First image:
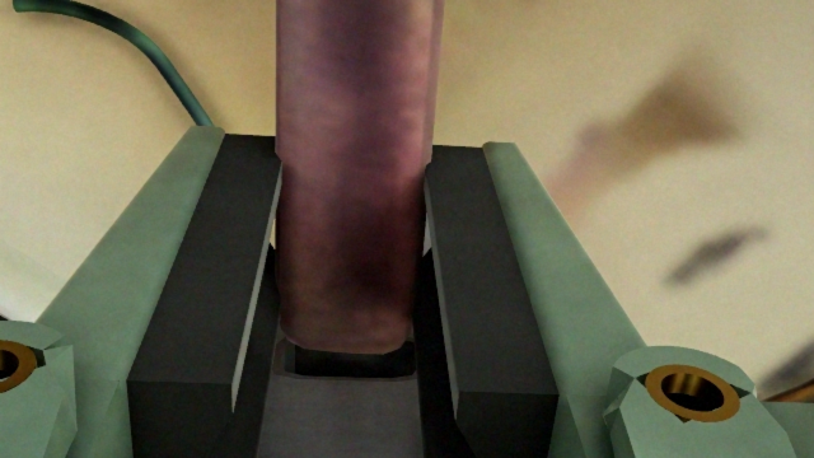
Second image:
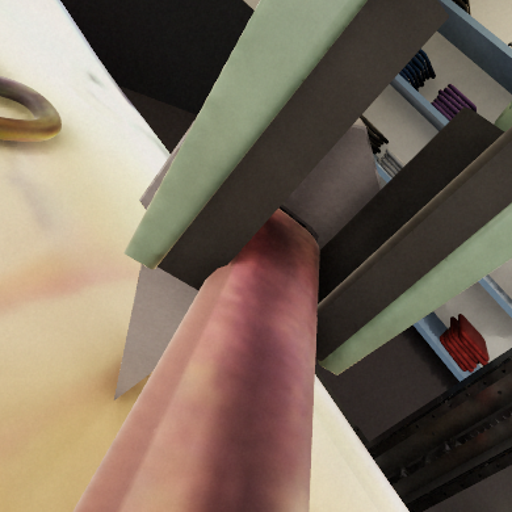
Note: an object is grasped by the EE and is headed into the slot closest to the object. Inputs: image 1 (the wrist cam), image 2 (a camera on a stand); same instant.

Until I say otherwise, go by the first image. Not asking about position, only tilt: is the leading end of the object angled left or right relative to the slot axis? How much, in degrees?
0°

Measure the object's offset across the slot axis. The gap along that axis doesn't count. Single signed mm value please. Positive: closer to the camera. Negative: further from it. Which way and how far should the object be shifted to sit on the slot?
-2.6

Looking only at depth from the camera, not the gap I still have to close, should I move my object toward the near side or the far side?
Toward the far side.
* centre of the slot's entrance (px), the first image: (352, 356)
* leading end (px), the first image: (350, 343)
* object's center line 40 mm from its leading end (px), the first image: (360, 46)
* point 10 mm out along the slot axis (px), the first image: (354, 293)
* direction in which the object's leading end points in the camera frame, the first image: [-0.06, 0.90, 0.44]
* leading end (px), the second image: (281, 226)
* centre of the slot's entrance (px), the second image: (276, 225)
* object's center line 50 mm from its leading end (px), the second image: (218, 466)
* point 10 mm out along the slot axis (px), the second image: (269, 245)
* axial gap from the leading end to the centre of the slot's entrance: 3.9 mm
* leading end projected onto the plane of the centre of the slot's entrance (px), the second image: (283, 219)
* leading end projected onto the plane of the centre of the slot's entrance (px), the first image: (349, 367)
